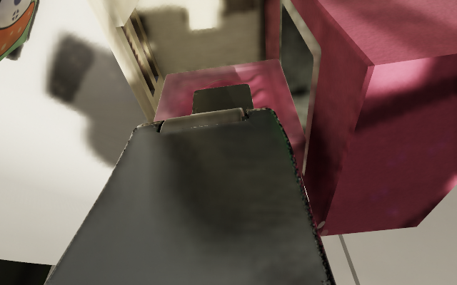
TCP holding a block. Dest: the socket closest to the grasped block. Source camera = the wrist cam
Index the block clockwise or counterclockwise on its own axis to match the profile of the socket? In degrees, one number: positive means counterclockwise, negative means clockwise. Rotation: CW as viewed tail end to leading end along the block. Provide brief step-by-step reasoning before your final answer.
Across its leading end, its midline runs from (279, 102) to (302, 186)
Matched to the socket, that would run from (279, 102) to (302, 186)
So it's rolled about 0°
Answer: 0
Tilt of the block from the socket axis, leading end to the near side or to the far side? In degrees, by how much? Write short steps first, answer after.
If it were straight, the block would be seen about 80° from end-on
It's seen about 81° from end-on
Its tail end leans 81 - 80 = 1° to the far side, so its leading end points to the near side
Answer: Near side, 1°
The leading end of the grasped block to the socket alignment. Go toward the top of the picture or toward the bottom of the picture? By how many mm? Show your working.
Leading end at (289, 138), socket at (292, 82)
Gap along the axis ≈ 6.2 mm
Pushed straight in, it lands at (302, 136)
Its miss has a component of 55.2 px toward the bottom of the picture
Scale that way ≈ 2.09 px/mm
Offset = 55.2 / 2.09 = 26.4 mm
Answer: Up, 26.4 mm
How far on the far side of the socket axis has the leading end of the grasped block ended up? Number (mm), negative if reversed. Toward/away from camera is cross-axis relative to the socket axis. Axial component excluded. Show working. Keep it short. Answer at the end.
Leading end at (289, 138), socket at (292, 82)
Gap along the axis ≈ 6.2 mm
Pushed straight in, it lands at (302, 136)
Its miss has a component of 5.0 px to the near side
Scale that way ≈ 0.46 px/mm
Offset = 5.0 / 0.46 = 10.9 mm
Answer: -10.9
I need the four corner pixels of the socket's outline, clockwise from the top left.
(282, 1), (314, 57), (301, 161), (280, 94)
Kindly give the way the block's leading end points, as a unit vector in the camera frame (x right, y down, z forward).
[0.99, -0.11, -0.08]
